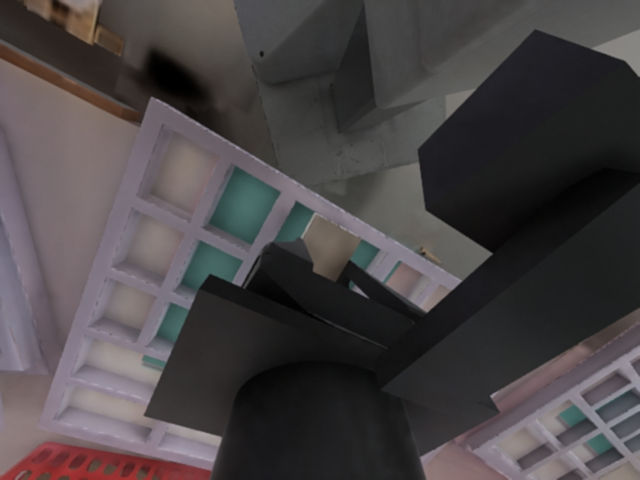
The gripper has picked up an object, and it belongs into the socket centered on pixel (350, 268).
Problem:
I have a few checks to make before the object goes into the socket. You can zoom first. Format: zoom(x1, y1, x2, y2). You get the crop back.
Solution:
zoom(220, 140, 460, 380)
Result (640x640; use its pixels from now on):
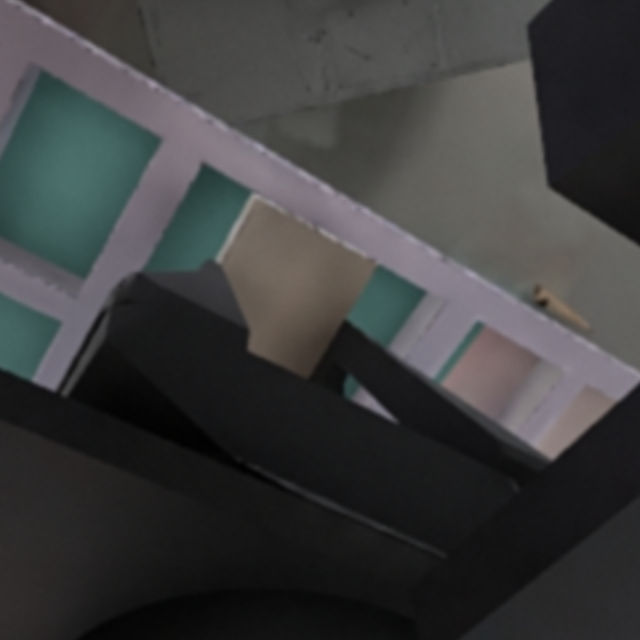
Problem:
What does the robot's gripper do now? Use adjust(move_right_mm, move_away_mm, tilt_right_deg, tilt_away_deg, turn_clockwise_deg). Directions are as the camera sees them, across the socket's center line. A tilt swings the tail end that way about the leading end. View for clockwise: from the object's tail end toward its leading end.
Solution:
adjust(20.1, 31.1, -5, 3, 1)
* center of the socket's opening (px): (347, 343)
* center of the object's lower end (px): (265, 306)
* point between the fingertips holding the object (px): (267, 308)
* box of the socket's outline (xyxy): [251, 242, 446, 433]
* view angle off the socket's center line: 29 degrees
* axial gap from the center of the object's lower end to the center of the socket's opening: 21.9 mm
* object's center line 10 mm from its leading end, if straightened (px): (267, 320)
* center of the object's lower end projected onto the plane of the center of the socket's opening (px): (260, 279)
